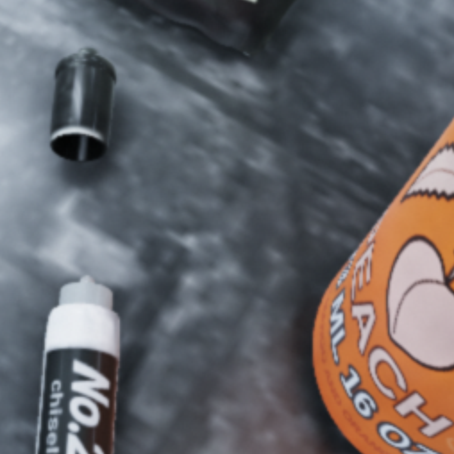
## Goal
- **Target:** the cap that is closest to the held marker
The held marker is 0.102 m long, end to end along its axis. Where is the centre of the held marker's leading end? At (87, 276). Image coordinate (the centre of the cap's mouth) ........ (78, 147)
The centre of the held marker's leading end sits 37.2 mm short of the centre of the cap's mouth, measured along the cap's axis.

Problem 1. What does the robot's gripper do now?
Shift the held marker 5 mm to the left and 2 mm away from the viewer. Then slide it straight in.
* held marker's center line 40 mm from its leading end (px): (75, 437)
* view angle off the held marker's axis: 66°
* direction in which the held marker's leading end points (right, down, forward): [0.06, -0.85, 0.52]
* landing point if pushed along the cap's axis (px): (99, 145)
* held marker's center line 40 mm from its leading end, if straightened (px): (74, 437)
